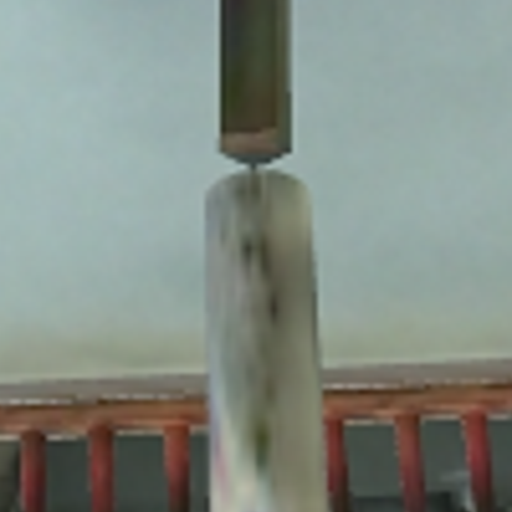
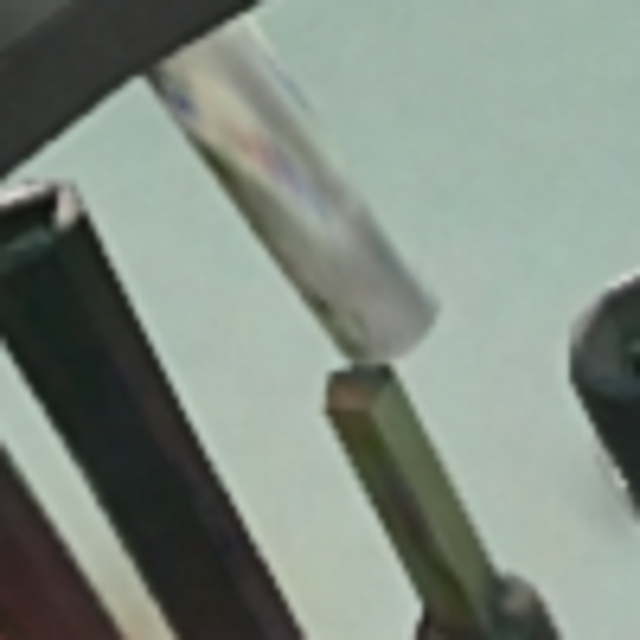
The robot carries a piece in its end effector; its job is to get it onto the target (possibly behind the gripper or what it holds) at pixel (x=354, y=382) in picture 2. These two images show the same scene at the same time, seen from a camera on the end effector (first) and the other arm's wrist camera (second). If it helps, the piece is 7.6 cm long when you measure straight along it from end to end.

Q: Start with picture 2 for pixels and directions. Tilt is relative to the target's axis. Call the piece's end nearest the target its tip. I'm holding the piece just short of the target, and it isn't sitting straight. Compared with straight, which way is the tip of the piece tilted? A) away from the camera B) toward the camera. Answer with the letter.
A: A

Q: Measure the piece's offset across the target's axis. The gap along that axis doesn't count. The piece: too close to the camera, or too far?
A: Too far

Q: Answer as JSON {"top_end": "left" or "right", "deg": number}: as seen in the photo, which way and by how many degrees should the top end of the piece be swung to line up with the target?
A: {"top_end": "right", "deg": 6.4}

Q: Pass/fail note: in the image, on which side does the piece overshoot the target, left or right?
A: Right
